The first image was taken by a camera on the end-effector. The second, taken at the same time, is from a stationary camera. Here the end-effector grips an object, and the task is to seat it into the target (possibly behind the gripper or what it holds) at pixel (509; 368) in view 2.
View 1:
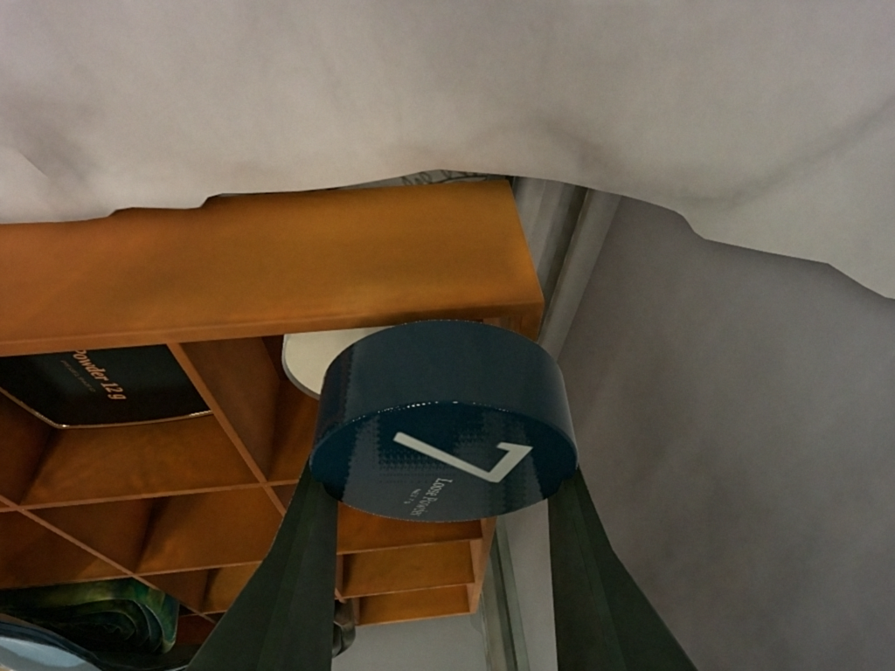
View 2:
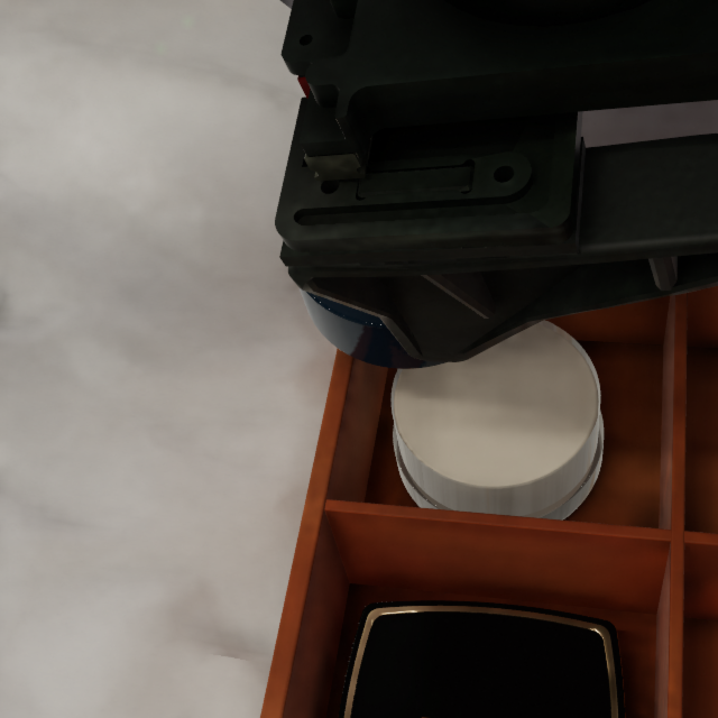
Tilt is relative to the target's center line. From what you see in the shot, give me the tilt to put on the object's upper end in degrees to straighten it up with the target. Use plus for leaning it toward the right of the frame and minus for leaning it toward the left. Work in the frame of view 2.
2°

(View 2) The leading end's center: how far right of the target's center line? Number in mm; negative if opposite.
-21.5

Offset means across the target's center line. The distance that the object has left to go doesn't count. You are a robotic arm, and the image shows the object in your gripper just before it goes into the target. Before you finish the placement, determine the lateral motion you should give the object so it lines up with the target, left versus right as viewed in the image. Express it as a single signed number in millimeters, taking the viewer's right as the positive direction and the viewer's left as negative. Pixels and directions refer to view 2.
+21.5 mm

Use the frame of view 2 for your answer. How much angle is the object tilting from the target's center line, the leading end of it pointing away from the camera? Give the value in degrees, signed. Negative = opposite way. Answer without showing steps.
+4

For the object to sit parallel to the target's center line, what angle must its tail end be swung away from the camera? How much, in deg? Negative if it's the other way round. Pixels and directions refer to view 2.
+4

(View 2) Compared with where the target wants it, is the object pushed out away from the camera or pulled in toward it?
Pushed out

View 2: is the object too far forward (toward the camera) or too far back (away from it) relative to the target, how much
too far back, 24.9 mm
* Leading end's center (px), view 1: (443, 398)
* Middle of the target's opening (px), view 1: (371, 414)
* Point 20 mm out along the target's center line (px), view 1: (372, 477)
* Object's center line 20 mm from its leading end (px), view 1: (444, 474)
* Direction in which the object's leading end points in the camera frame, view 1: [-0.02, -0.77, 0.64]
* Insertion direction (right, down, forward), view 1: [-0.10, -0.78, 0.62]
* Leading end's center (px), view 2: (413, 269)
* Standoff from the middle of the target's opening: 12.8 mm
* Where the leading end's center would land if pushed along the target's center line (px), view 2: (418, 299)
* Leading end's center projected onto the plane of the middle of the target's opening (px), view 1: (438, 356)
